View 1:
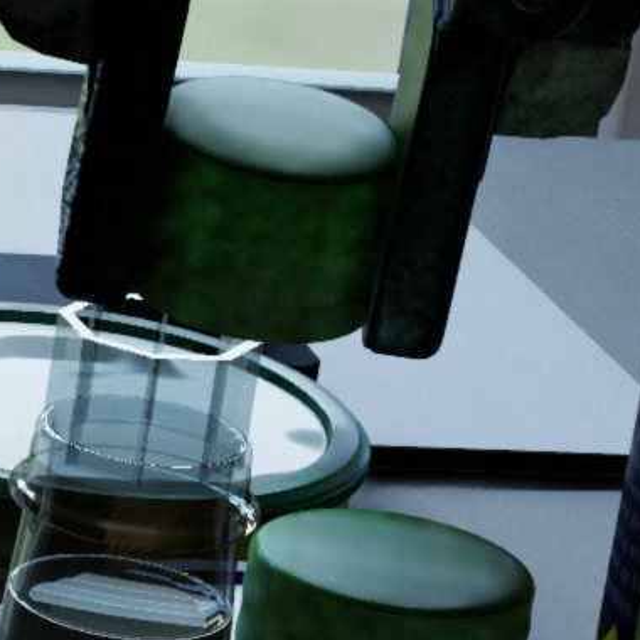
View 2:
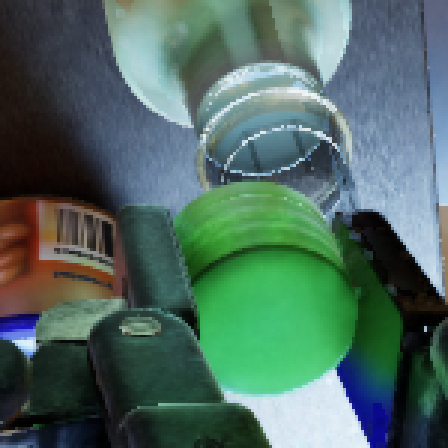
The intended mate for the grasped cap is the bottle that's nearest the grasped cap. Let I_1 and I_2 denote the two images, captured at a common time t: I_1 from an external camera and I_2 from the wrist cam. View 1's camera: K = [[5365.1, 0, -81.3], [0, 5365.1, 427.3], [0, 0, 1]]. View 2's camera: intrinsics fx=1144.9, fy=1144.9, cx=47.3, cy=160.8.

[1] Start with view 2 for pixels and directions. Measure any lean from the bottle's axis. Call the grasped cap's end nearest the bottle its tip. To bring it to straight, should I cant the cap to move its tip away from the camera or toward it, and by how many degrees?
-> Tip toward the camera, 7°
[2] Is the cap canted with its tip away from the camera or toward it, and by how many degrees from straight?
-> Tip away from the camera, 7°
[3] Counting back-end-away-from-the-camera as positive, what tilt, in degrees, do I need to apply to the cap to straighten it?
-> 7 degrees
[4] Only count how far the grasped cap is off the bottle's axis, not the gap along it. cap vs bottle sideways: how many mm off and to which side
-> 9 mm, left
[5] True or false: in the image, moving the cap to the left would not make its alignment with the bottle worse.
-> False
